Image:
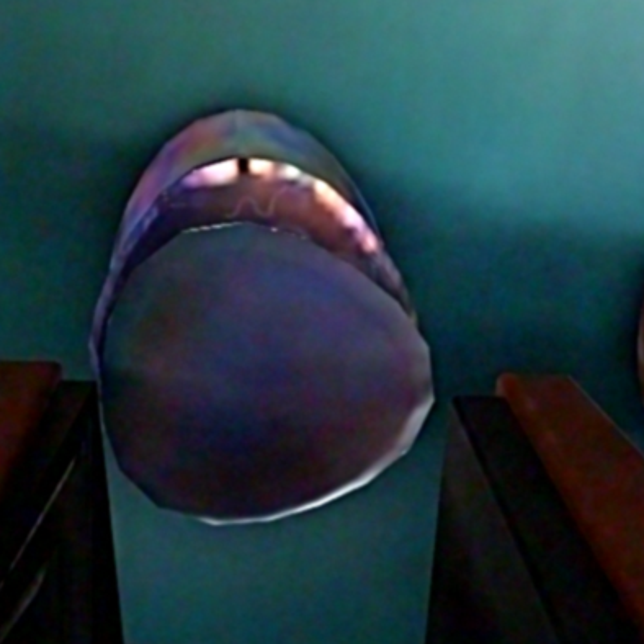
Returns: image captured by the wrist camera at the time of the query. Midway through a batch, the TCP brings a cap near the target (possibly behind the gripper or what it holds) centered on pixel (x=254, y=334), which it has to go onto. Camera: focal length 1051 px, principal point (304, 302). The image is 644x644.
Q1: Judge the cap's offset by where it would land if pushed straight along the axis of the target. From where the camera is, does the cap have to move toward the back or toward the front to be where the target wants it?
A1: back
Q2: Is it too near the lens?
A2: Yes
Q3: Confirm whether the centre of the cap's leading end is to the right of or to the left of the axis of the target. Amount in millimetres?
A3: 0 mm
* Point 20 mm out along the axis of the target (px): (265, 470)
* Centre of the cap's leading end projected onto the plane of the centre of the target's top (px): (254, 325)
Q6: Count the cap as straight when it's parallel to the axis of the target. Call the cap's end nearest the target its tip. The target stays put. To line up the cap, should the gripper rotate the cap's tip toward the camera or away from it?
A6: Rotate the tip 5° away from the camera.
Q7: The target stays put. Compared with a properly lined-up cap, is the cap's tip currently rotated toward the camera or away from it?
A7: The tip is rotated 5° toward the camera.
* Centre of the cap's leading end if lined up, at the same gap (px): (258, 387)
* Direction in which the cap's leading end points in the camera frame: [-0.05, -0.40, 0.91]
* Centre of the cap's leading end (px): (259, 377)
